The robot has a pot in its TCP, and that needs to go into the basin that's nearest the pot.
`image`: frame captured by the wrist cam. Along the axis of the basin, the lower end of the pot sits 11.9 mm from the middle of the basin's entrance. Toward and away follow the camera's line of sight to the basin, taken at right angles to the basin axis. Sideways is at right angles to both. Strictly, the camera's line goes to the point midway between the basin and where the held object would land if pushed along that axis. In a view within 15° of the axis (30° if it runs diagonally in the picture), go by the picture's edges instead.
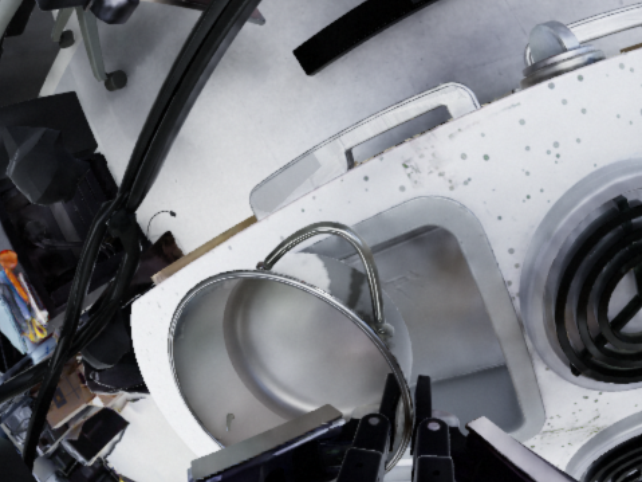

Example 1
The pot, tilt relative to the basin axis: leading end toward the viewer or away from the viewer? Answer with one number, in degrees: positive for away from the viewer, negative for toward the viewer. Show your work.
Leading end at [318, 342]
50 mm back along its center line: [284, 389]
If it were straight, that would be at [280, 398]
The difference has a component of 9.2 px toward the viewer
At about 1.12 px/mm, that's 9.2 / 1.12 = 8.2 mm
Its tail end leans asin(8.2 / 50) = 9° that way, so its leading end points away from the viewer
So: 9
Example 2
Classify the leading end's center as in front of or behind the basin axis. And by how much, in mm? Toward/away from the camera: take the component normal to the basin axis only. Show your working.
Leading end at [318, 342], basin at [338, 381]
Gap along the axis ≈ 11.9 mm
Pushed straight in, it lands at [325, 331]
Its miss has a component of 35.8 px toward the viewer
Scale that way ≈ 1.04 px/mm
Offset = 35.8 / 1.04 = 34.4 mm
So: in front, 34.4 mm
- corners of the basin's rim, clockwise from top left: [184, 325], [447, 215], [529, 430], [286, 456]
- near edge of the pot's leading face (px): [355, 273]
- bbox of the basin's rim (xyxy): [184, 215, 529, 456]
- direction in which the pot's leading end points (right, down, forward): [0.26, -0.33, 0.91]
